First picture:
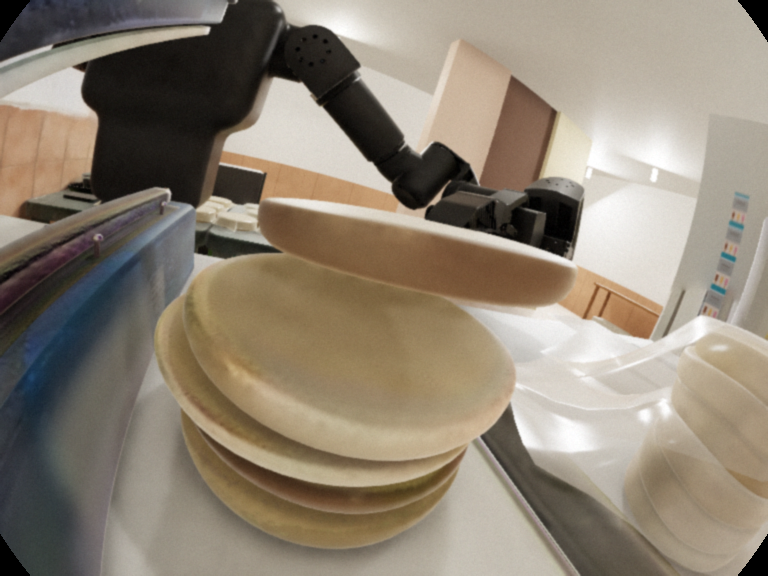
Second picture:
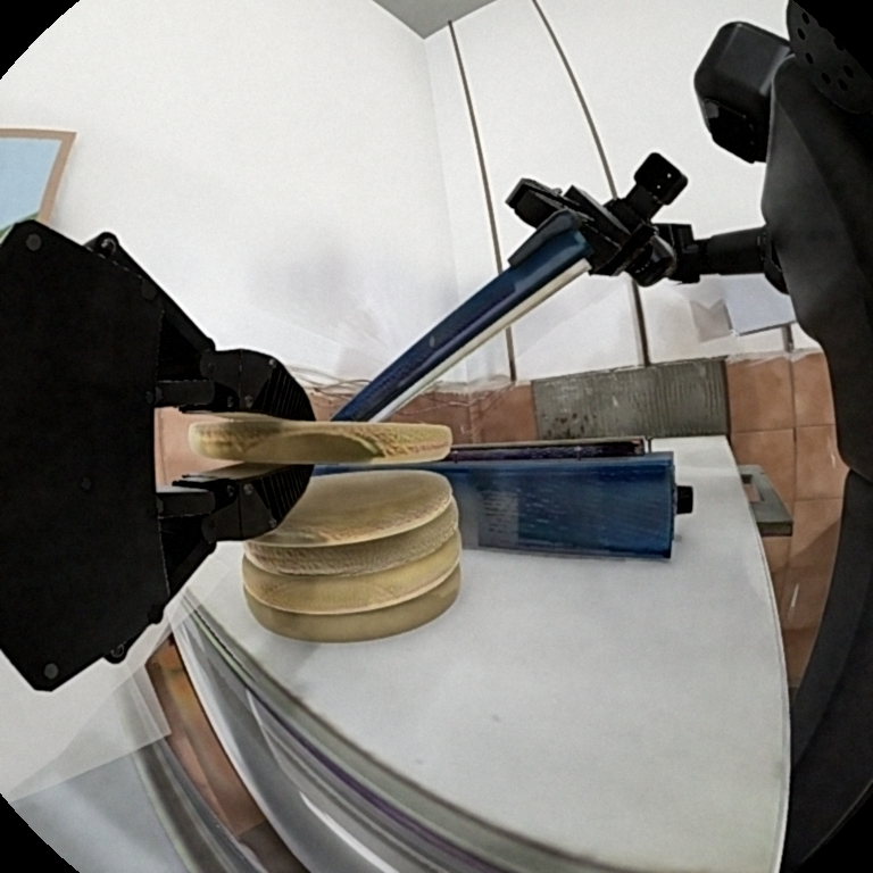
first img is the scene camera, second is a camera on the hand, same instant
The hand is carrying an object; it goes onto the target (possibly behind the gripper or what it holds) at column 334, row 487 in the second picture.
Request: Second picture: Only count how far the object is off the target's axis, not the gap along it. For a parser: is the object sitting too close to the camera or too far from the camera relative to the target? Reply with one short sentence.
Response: It is too close to the camera.

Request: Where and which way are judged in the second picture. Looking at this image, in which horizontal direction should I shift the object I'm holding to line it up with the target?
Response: To the right.

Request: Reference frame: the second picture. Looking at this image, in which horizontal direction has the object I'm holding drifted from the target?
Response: To the left.

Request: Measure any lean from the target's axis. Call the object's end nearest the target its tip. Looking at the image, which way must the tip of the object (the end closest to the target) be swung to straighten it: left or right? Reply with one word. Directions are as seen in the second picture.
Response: right

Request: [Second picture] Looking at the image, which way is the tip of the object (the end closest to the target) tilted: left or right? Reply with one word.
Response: left
